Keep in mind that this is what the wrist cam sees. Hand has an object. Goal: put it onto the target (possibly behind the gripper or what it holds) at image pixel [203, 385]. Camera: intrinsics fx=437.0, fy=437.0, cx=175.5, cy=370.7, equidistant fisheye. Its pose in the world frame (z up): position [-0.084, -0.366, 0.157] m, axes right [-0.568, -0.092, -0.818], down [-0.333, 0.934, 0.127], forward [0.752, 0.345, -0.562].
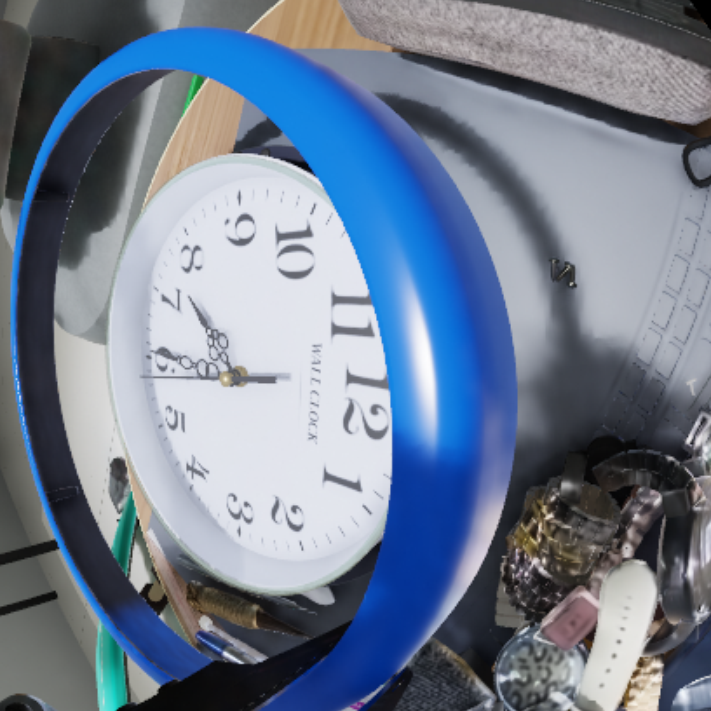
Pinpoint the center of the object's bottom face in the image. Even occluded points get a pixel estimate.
(162, 390)
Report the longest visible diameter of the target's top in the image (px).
445 px
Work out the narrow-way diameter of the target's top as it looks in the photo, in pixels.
305 px
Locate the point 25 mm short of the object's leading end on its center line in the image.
(103, 400)
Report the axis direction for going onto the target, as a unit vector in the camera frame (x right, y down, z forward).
[0.82, -0.13, 0.56]
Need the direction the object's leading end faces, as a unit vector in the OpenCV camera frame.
[0.82, -0.13, 0.56]
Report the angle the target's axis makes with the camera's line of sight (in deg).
52.5°
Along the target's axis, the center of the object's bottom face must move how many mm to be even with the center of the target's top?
44 mm
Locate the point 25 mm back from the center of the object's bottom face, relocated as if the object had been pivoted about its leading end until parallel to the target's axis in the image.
(103, 400)
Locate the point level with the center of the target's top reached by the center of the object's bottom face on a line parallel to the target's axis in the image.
(246, 375)
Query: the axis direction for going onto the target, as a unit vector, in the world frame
[0.00, 0.00, -1.00]
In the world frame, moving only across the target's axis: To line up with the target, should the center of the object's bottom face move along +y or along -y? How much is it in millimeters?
+y, 16 mm
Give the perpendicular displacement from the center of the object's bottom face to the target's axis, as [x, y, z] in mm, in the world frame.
[27.5, 15.7, 0.0]
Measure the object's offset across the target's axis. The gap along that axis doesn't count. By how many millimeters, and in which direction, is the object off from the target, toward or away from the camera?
32 mm toward the camera
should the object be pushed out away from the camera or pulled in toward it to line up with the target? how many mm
pushed out away from the camera, 32 mm
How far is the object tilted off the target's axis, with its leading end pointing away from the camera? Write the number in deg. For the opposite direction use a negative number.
0.1
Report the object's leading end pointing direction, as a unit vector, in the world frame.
[0.00, 0.00, -1.00]
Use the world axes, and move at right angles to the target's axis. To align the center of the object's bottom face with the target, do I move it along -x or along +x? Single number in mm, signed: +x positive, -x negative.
27
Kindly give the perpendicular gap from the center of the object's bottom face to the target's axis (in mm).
32 mm
